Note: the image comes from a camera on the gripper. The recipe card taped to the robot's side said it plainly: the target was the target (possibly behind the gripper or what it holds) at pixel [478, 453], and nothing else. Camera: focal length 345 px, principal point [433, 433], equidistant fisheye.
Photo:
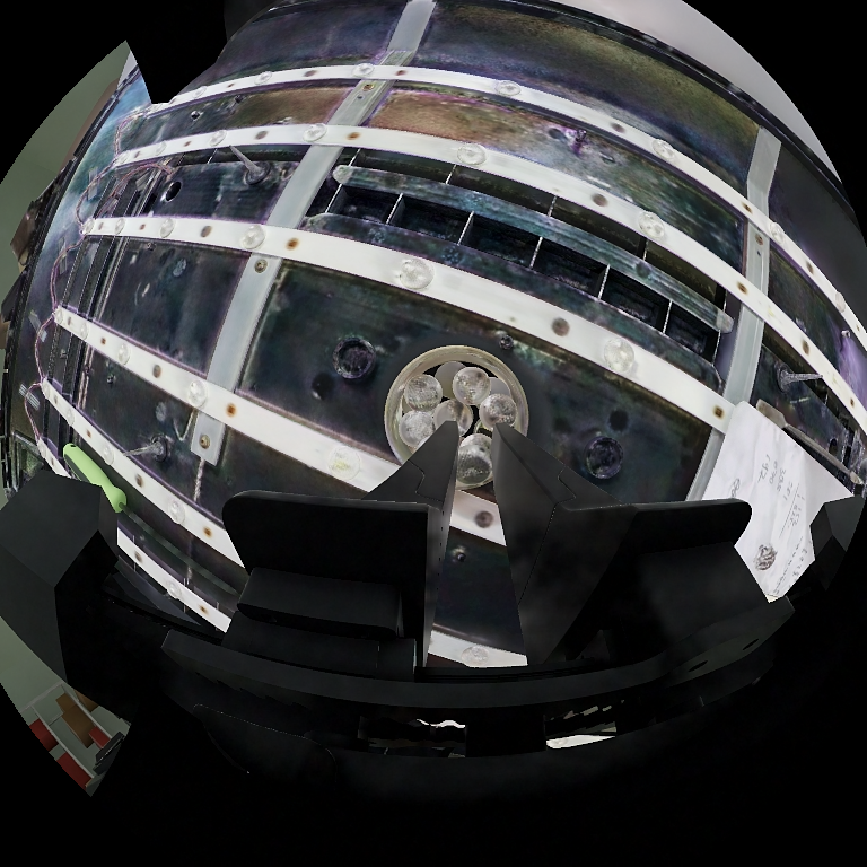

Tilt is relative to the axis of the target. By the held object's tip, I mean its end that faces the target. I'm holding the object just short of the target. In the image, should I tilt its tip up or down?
Down
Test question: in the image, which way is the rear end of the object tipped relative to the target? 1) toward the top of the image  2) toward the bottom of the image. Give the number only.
2
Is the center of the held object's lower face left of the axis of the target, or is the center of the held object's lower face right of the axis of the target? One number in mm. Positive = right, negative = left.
-2.9
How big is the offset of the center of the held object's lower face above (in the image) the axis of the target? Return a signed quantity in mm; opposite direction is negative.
-0.6
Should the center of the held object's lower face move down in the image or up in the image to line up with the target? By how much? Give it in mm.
0.6 mm up
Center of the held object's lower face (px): [471, 463]
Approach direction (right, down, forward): [0.10, -0.09, 0.99]
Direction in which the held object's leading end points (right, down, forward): [0.04, -0.42, 0.91]
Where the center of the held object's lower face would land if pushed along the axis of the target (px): [470, 455]
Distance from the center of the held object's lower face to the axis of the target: 3.0 mm
